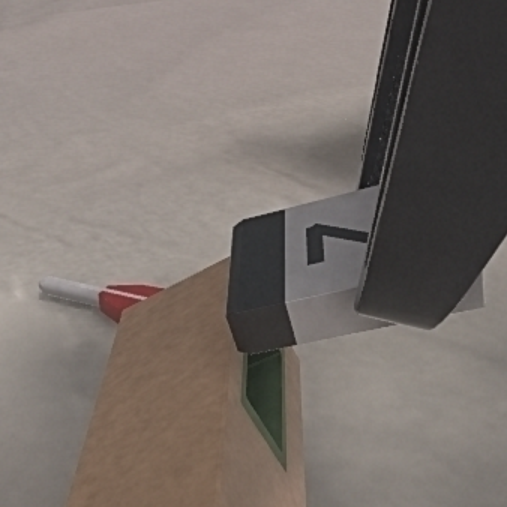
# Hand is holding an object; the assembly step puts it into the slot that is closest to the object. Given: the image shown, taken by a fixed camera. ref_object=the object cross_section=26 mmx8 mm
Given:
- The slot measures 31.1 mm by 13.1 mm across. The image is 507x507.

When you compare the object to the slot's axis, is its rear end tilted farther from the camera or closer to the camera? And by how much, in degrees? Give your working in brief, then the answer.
Leading end at (234, 286)
10 mm back along its center line: (297, 272)
If it were straight, that would be at (292, 258)
The difference has a component of 0.9 px farther from the camera
At about 1.21 px/mm, that's 0.9 / 1.21 = 0.7 mm
Its rear end leans asin(0.7 / 10) = 4° that way, so its leading end points closer to the camera
Answer: Farther, 4 deg
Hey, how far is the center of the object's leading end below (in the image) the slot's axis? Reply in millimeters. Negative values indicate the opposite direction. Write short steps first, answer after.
Leading end at (234, 286), slot at (265, 372)
Gap along the axis ≈ 4.6 mm
Pushed straight in, it lands at (209, 298)
Its miss has a component of 90.3 px up in the image
Scale that way ≈ 6.0 px/mm
Offset = 90.3 / 6.0 = 15.0 mm
Answer: -15.0
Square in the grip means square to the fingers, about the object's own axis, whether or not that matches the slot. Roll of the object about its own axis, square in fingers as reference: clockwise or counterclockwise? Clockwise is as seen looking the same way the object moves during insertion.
Counterclockwise
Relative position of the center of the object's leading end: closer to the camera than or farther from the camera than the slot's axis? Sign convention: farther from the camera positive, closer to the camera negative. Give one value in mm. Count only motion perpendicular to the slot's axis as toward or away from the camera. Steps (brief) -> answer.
Leading end at (234, 286), slot at (265, 372)
Gap along the axis ≈ 4.6 mm
Pushed straight in, it lands at (209, 298)
Its miss has a component of 22.0 px closer to the camera
Scale that way ≈ 1.62 px/mm
Offset = 22.0 / 1.62 = 13.6 mm
Answer: -13.6
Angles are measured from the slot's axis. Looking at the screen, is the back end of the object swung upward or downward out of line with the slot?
downward
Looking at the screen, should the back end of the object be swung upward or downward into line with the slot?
upward
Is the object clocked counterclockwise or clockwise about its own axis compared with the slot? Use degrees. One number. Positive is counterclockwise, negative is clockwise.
6
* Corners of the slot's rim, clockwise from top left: (250, 300), (281, 353), (282, 453), (245, 396)
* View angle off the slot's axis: 75 deg
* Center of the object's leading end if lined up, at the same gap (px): (289, 362)
